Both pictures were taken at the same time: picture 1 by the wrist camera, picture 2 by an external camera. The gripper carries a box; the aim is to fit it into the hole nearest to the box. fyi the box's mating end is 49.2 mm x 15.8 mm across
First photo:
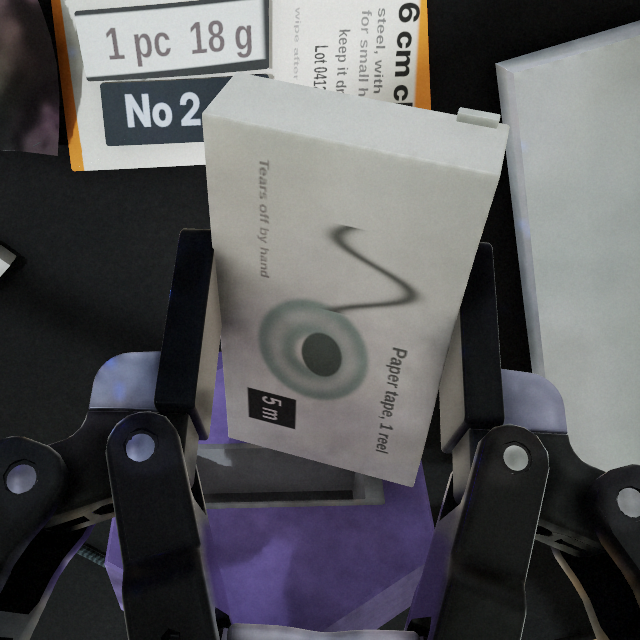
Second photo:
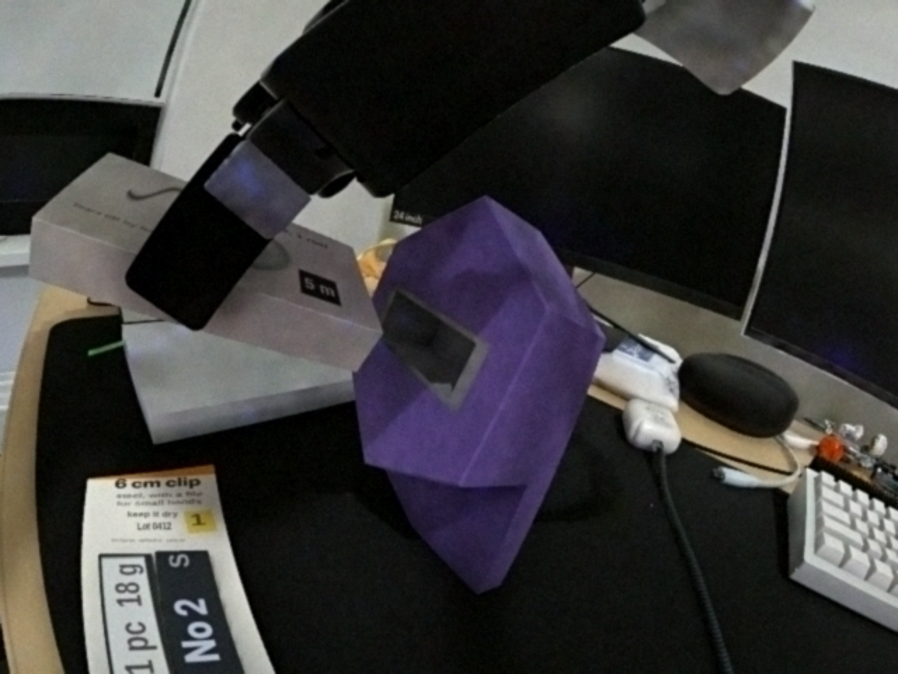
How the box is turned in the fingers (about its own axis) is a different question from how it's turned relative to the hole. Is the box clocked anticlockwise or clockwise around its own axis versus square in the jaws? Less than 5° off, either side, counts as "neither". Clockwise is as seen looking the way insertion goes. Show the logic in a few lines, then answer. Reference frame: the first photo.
Across its leading end, its midline runs from [238, 414] to [418, 462]
Square in the fingers, that would run from [233, 432] to [419, 443]
So it's rolled about 14° clockwise
Final answer: Clockwise
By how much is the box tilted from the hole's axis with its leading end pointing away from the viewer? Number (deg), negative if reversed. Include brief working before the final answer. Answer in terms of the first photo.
If it were straight, the box would be seen about 35° from end-on
It's seen about 34° from end-on
Its rear end leans 35 - 34 = 1° toward the viewer, so its leading end points away from the viewer
Final answer: 1
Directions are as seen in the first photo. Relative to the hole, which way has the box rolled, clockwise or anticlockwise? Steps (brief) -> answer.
Across its leading end, its midline runs from [238, 414] to [418, 462]
Matched to the hole, that would run from [232, 440] to [418, 436]
So it's rolled about 19° clockwise
Final answer: Clockwise
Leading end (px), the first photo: [326, 438]
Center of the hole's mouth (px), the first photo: [274, 473]
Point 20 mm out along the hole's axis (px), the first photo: [274, 432]
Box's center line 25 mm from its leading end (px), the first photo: [333, 378]
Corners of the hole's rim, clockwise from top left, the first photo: [185, 449], [359, 446], [366, 499], [180, 503]
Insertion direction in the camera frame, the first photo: [-0.06, 0.70, 0.71]
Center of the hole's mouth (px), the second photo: [419, 337]
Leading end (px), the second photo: [354, 302]
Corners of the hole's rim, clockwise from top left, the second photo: [396, 290], [476, 343], [449, 400], [378, 332]
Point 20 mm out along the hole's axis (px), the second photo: [364, 320]
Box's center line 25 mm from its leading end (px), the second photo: [282, 277]
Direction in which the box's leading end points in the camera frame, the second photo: [0.74, 0.25, 0.63]
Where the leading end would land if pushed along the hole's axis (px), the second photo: [402, 318]
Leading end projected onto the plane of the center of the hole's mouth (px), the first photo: [322, 477]
